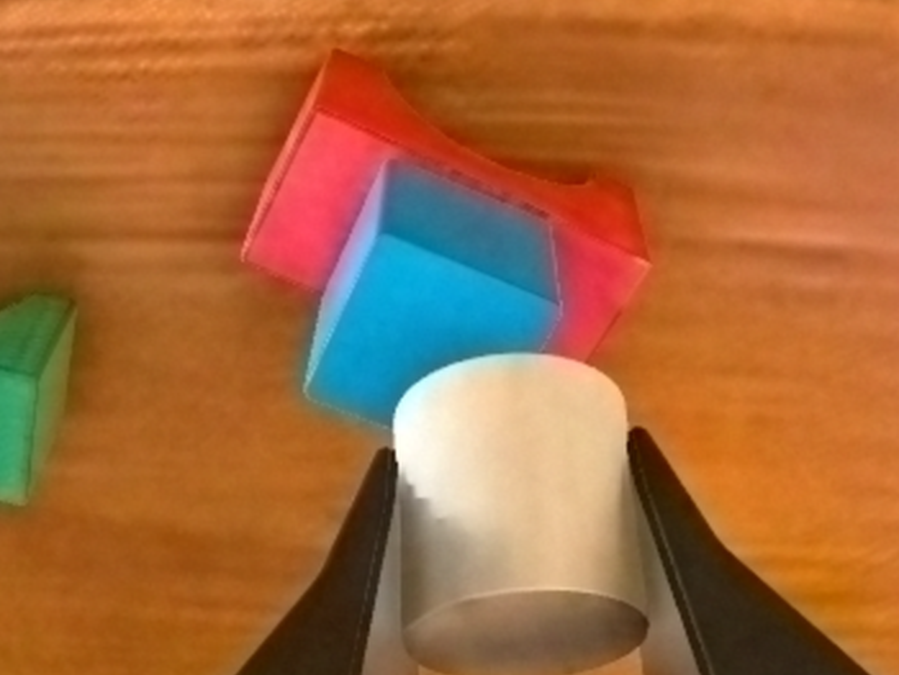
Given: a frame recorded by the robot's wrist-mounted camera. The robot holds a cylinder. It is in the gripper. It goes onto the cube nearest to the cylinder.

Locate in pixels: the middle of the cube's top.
[430, 352]
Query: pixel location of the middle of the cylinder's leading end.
[509, 414]
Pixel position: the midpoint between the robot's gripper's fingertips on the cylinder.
[523, 479]
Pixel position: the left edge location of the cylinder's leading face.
[394, 419]
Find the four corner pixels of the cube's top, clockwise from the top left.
[378, 229], [567, 307], [478, 463], [300, 396]
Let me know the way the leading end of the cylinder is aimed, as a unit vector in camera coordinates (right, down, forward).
[-0.07, -0.90, 0.43]
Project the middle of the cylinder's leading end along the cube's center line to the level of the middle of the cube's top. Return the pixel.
[505, 309]
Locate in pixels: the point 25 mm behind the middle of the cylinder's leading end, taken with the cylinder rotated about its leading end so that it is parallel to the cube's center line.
[514, 540]
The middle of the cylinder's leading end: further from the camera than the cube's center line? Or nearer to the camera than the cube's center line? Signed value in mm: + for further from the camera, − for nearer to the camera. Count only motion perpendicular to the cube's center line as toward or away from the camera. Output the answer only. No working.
-7.2
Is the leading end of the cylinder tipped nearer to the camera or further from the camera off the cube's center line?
Nearer
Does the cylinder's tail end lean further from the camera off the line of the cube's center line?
Yes
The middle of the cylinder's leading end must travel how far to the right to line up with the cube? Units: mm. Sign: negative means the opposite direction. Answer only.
-10.6
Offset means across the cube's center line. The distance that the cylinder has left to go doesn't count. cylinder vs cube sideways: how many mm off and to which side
10.6 mm, right
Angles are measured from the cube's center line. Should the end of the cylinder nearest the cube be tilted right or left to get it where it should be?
right
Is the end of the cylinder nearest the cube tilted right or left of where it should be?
left
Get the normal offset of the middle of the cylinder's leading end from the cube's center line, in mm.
12.8 mm
